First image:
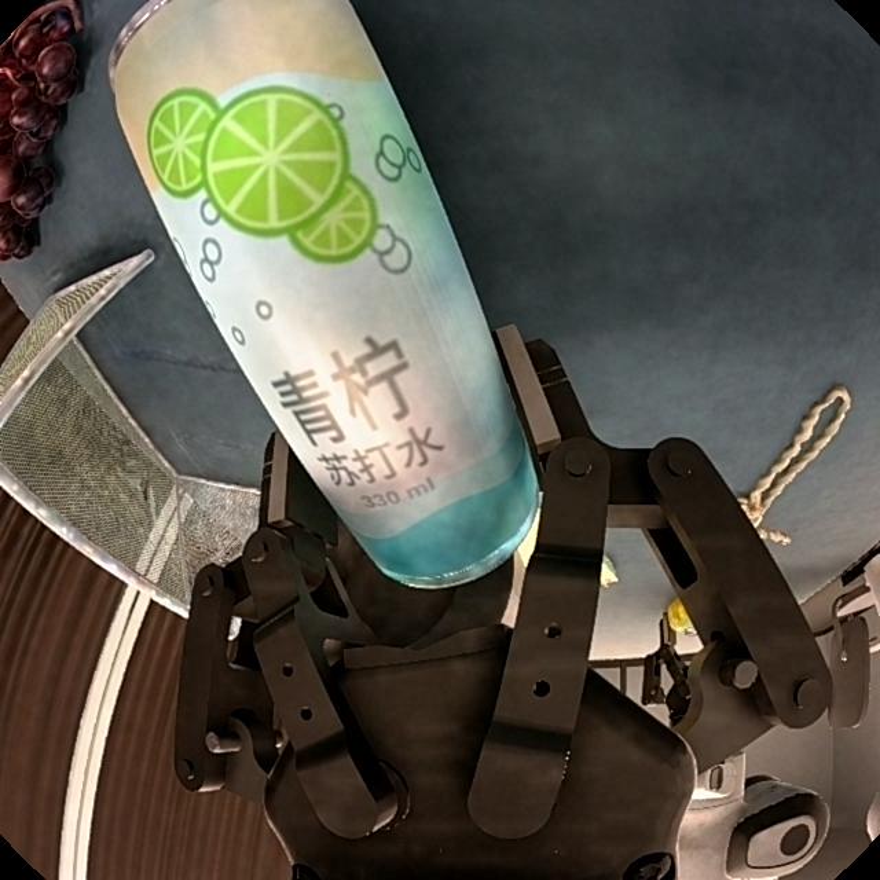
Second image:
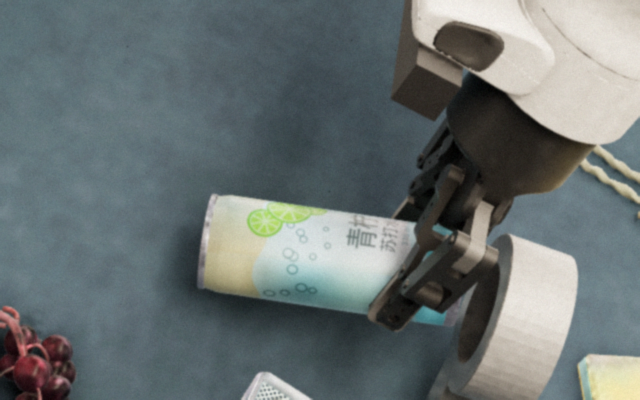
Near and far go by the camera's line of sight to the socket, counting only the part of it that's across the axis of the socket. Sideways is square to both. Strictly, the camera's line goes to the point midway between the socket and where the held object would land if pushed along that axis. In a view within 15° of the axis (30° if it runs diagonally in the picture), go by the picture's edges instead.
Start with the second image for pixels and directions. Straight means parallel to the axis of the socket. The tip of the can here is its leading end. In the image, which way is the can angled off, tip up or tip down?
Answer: Tip up
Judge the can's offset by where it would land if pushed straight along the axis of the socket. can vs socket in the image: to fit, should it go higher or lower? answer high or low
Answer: low
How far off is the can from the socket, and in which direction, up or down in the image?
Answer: 14.4 mm up
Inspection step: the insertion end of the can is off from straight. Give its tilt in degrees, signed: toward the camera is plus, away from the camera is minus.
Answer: 8°
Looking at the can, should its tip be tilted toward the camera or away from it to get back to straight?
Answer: away
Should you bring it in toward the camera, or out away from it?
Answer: In toward the camera
